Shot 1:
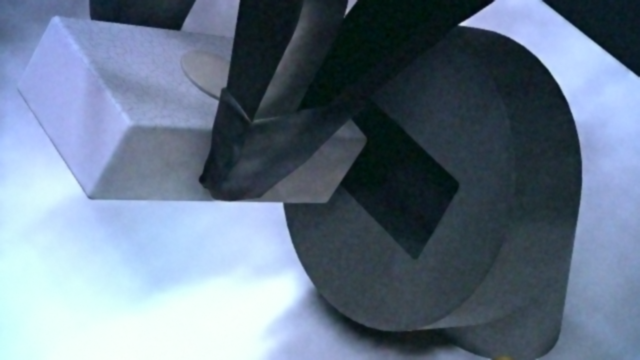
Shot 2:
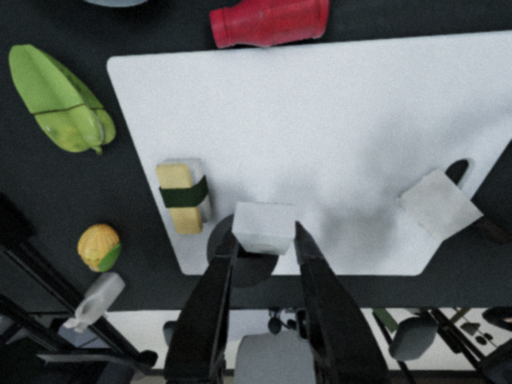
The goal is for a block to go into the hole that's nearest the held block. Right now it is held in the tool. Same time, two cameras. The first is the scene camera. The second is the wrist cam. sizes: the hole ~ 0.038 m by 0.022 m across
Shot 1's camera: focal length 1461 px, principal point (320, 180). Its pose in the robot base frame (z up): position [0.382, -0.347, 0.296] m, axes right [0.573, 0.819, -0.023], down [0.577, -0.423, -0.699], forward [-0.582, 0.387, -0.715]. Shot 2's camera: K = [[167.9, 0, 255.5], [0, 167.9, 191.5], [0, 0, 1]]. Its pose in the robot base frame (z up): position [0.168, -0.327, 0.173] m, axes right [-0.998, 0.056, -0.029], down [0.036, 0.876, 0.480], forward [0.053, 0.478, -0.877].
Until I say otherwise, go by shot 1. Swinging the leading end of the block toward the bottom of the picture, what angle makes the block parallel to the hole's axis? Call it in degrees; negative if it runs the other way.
0
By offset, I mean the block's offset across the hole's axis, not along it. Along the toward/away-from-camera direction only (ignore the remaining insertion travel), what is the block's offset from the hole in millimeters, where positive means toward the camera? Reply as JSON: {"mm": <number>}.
{"mm": -19.9}
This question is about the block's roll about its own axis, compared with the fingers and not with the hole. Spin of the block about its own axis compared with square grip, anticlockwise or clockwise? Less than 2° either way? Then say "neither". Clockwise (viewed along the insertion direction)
clockwise
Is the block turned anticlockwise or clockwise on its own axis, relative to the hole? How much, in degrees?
clockwise, 6°
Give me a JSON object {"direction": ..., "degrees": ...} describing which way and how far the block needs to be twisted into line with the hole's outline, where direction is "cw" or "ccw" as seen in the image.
{"direction": "ccw", "degrees": 6}
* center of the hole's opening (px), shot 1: (388, 174)
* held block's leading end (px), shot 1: (308, 122)
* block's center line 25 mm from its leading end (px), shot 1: (230, 117)
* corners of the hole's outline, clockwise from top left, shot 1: (361, 90), (460, 184), (415, 262), (321, 165)
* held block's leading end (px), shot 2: (265, 242)
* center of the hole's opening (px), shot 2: (242, 245)
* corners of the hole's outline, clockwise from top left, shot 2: (224, 234), (261, 234), (262, 257), (222, 257)
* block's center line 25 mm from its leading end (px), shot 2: (265, 236)
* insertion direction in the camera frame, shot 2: [0.06, 0.48, 0.87]
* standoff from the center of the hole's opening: 0.71 cm
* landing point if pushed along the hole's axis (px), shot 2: (265, 244)
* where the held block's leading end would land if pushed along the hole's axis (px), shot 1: (329, 124)
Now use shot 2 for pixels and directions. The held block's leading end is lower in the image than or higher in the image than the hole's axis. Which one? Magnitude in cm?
higher, 0.13 cm
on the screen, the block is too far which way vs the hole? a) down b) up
b
